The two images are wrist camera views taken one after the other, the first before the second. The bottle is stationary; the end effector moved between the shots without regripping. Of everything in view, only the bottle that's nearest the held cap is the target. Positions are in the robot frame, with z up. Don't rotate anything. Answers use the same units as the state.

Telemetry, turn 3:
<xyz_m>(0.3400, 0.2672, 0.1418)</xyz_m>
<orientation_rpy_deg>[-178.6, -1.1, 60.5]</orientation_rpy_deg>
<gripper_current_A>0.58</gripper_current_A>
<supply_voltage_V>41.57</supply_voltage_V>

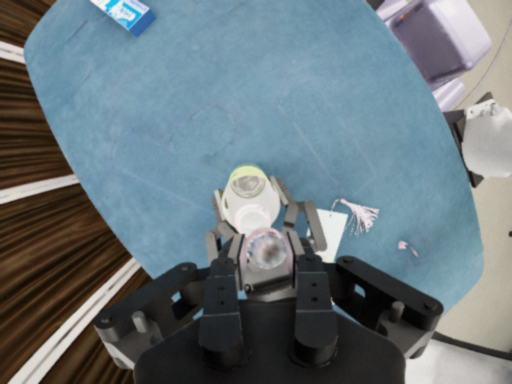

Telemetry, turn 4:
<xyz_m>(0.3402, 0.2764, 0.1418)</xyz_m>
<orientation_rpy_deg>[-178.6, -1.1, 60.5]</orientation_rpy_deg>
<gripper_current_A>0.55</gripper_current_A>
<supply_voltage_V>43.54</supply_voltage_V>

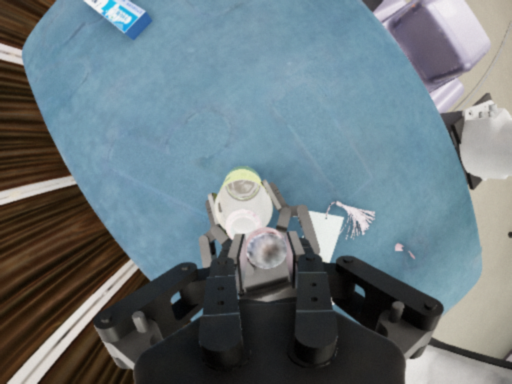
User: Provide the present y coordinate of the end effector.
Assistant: 0.2764
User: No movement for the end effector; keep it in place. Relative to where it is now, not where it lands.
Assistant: (0.0000, 0.0000, 0.0000)
